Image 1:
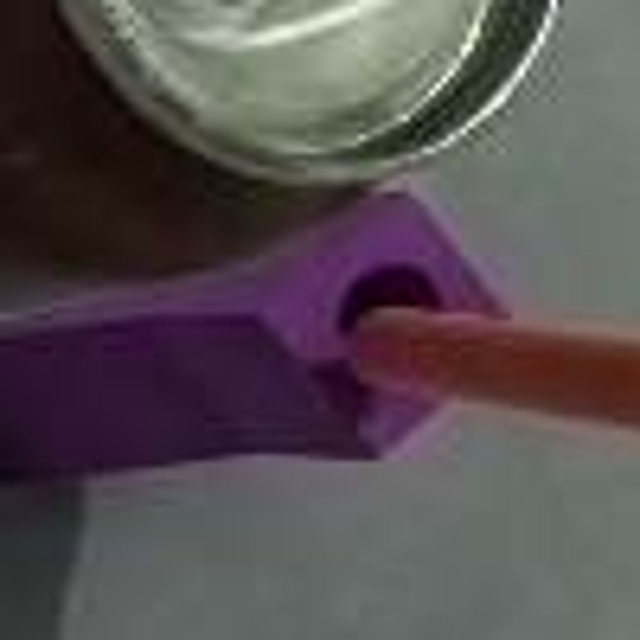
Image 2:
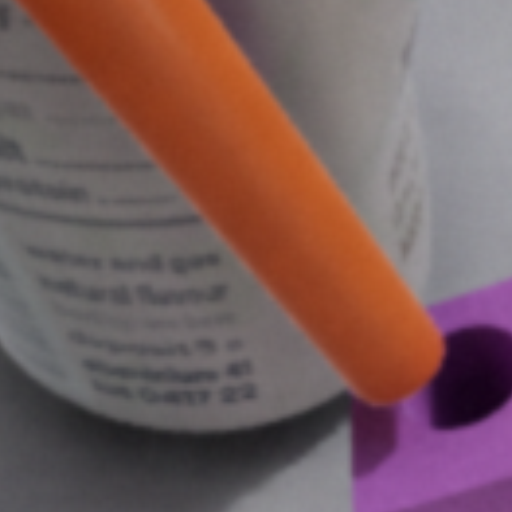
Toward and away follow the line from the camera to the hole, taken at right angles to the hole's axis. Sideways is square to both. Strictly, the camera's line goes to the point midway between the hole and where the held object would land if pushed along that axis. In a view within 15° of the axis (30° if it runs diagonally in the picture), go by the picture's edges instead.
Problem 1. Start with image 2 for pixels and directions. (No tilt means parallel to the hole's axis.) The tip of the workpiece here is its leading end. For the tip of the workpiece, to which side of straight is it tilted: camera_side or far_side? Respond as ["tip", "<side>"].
["tip", "camera_side"]

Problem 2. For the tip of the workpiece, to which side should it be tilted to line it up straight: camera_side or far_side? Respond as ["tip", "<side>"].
["tip", "far_side"]

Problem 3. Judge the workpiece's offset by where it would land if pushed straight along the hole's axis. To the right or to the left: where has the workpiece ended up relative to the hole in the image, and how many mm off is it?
To the left, 3.8 mm

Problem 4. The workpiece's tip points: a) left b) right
b
